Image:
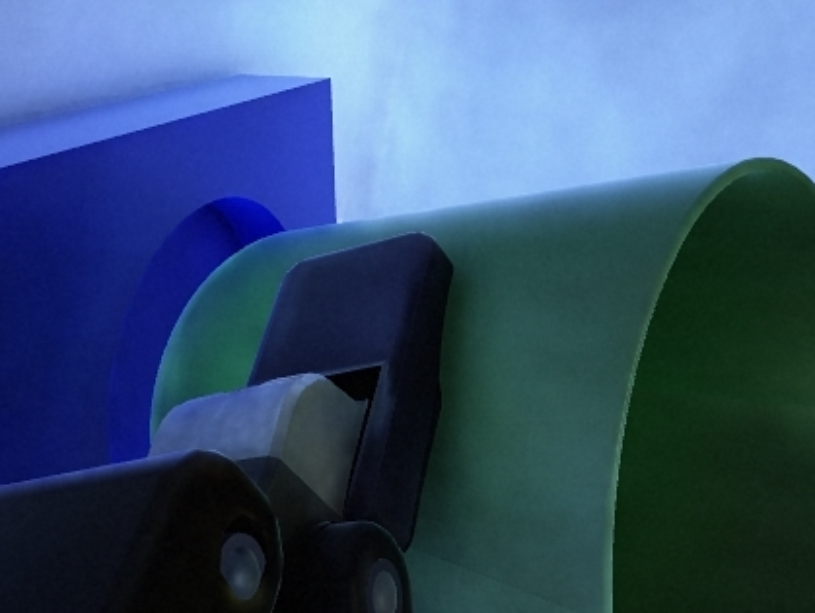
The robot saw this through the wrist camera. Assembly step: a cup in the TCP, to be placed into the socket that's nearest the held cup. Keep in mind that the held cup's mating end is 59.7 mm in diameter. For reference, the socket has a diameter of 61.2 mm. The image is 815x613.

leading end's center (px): (287, 398)
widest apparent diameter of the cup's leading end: 345 px
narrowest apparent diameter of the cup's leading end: 246 px
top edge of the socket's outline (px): (256, 200)
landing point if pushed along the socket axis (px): (203, 382)
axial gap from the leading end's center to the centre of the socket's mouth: 16.9 mm
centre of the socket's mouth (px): (221, 365)
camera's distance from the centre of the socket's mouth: 19.0 cm
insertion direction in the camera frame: [-0.92, -0.06, 0.39]
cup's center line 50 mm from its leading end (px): (532, 446)
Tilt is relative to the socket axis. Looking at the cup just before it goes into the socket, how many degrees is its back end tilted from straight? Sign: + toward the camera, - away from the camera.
+19°
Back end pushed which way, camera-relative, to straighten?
Away from the camera.
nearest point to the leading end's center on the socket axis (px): (303, 379)
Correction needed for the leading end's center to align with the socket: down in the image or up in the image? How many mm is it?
up, 3.6 mm
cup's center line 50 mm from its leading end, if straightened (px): (576, 450)
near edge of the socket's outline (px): (116, 344)
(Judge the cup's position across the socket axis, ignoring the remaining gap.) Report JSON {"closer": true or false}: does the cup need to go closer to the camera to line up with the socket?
{"closer": false}
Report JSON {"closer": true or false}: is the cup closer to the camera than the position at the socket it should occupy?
{"closer": true}
